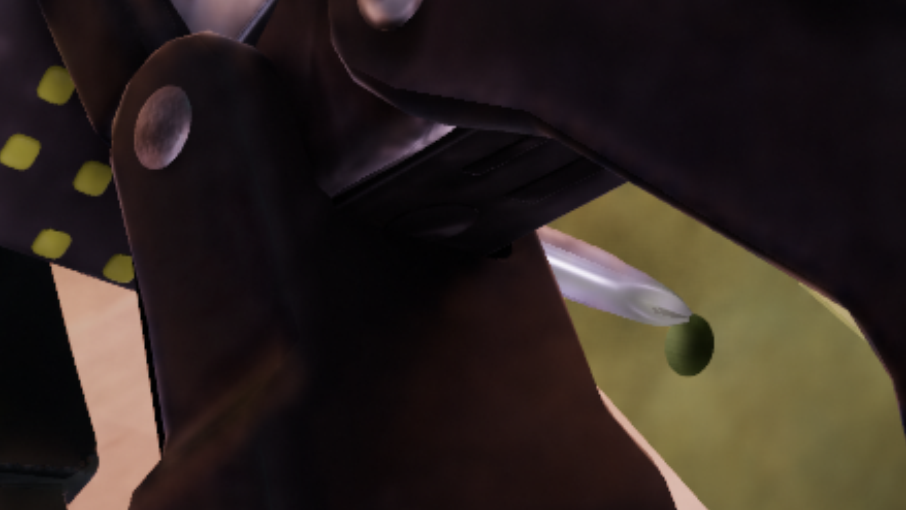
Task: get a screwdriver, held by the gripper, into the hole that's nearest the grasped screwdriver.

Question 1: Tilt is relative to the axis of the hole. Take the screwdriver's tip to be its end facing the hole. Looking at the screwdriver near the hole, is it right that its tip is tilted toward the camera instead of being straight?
Yes

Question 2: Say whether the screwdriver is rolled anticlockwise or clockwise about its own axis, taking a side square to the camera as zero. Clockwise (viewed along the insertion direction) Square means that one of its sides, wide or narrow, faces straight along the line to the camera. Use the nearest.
Clockwise

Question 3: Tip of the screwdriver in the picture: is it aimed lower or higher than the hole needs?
lower

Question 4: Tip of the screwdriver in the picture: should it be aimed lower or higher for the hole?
higher
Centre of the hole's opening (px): (689, 344)
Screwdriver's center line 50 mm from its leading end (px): (311, 162)
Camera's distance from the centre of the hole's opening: 17.2 cm
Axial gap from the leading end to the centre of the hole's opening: 1.7 mm
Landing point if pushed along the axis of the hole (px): (696, 318)
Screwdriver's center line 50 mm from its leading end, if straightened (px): (339, 220)
